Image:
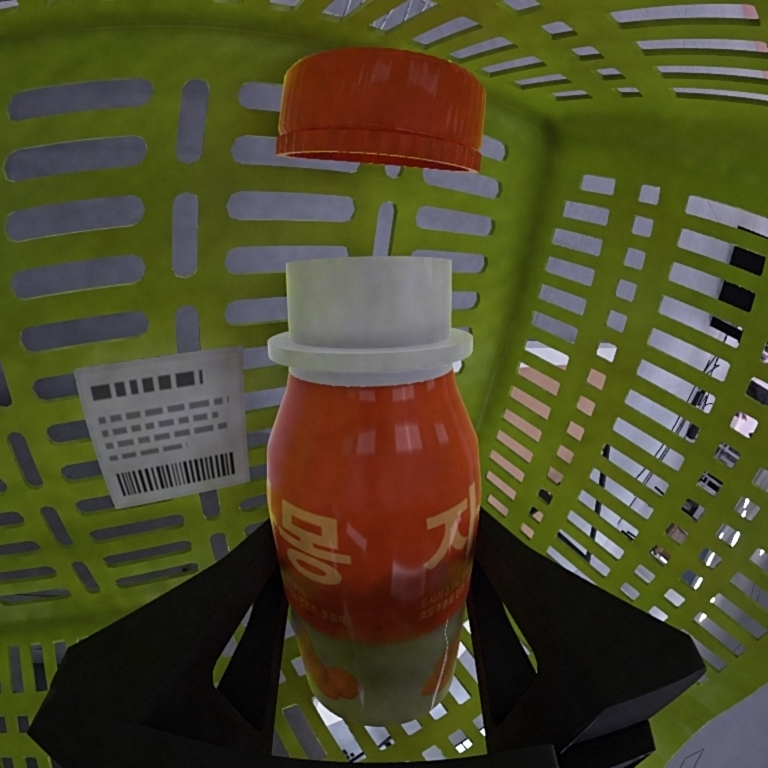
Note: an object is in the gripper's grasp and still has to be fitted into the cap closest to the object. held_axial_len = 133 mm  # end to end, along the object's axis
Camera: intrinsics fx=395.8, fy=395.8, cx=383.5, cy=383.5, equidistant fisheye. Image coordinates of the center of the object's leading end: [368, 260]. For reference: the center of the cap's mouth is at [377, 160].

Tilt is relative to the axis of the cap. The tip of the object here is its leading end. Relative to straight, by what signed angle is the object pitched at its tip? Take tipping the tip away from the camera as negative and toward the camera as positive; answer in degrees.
-14°
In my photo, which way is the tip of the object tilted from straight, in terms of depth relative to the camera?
Away from the camera
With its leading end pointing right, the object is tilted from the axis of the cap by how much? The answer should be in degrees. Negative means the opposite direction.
-6
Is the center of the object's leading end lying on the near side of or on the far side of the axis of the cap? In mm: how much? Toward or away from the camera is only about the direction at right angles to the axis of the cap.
Hard to tell from this view: somewhere between 12 mm to the near side and 5 mm to the far side. I'd look again from closer, or from another side.
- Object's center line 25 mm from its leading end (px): [371, 377]
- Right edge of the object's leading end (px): [449, 260]
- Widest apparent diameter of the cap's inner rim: 184 px
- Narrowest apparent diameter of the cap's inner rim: 10 px
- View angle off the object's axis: 88°
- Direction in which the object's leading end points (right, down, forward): [-0.01, -0.96, -0.27]
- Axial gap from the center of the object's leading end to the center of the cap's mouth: 21 mm
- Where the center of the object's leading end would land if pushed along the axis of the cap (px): [377, 160]
